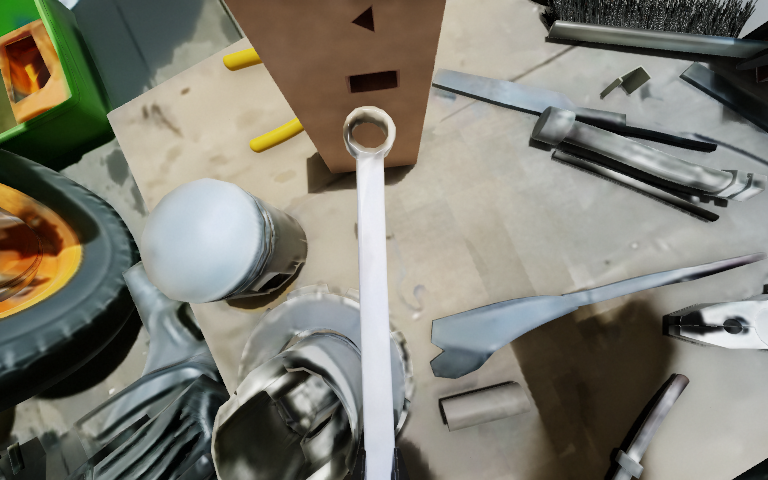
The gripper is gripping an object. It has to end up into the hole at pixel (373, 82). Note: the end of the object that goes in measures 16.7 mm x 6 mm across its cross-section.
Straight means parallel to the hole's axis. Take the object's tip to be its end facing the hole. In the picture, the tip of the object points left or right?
right
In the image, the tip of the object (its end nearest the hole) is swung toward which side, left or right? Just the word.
right
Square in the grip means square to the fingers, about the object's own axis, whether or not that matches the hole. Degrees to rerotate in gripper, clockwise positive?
-8°
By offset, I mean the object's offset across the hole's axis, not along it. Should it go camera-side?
No.
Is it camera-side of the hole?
Yes.
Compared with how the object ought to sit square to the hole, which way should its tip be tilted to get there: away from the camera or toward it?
Away from the camera
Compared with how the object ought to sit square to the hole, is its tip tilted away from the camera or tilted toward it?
Toward it
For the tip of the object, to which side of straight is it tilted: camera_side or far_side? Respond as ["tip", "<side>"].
["tip", "camera_side"]
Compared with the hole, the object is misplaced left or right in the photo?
Left
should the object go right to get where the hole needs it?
yes
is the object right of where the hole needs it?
no
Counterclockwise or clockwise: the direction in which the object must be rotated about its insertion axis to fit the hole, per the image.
counterclockwise
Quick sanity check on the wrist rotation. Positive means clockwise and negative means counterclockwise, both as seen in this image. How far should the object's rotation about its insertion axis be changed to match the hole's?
-11°
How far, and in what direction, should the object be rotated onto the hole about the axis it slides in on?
11 degrees counterclockwise
